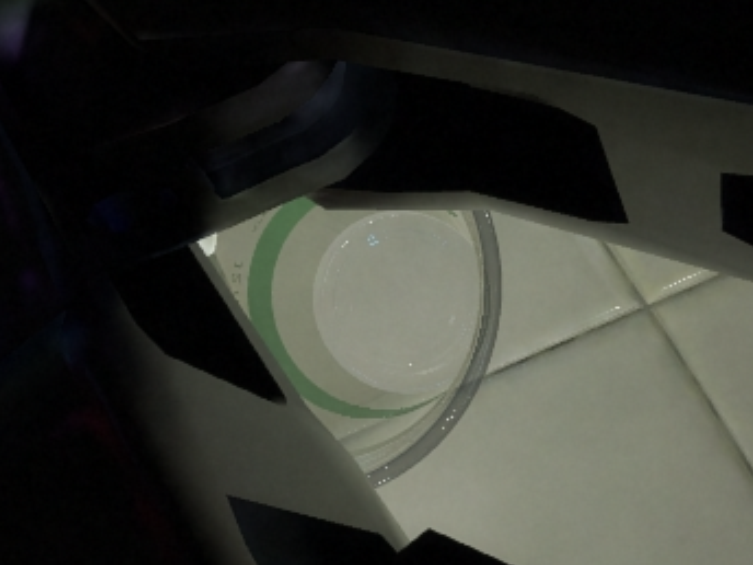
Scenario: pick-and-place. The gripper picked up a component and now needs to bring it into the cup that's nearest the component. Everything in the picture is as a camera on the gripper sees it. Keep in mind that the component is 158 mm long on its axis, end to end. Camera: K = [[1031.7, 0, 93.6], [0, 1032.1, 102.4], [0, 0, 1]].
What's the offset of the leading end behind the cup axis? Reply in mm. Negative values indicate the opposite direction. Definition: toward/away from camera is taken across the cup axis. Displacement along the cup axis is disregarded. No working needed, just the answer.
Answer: 2.2

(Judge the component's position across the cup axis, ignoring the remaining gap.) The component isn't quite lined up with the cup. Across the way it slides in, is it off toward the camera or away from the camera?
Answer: away

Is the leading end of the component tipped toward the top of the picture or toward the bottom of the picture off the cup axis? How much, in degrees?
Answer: Can't tell exactly from this view: probably between 3 deg down and 32 deg down. I'd look again from closer, or from another side.

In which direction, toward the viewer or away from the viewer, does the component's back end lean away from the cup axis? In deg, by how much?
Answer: Unclear from this view: probably between 25 deg toward and 4 deg away. A closer look or another angle would help.

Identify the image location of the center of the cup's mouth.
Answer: x=270, y=274

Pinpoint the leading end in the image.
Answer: x=206, y=256

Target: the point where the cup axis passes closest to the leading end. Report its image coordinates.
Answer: x=215, y=263

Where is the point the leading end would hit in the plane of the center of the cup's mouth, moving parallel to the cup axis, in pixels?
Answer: x=262, y=267

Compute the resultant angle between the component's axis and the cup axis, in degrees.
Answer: 8
